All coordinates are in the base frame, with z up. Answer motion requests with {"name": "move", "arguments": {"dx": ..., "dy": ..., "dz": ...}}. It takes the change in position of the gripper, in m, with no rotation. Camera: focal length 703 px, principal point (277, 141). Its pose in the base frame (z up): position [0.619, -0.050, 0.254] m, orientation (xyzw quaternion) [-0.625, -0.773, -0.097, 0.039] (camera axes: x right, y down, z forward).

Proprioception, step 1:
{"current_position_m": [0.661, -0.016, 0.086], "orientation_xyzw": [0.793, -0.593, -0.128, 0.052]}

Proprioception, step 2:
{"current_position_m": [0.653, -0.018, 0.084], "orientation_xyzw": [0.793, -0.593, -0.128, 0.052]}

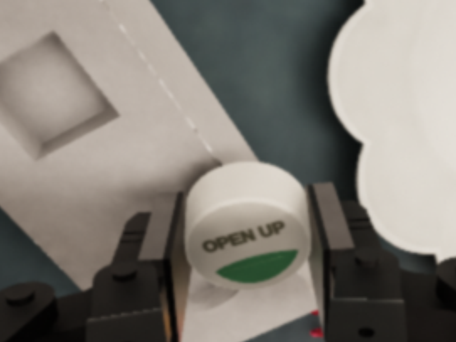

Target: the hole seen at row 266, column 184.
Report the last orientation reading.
[0.793, -0.593, -0.128, 0.052]
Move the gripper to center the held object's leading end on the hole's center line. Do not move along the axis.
{"name": "move", "arguments": {"dx": 0.026, "dy": -0.011, "dz": -0.013}}
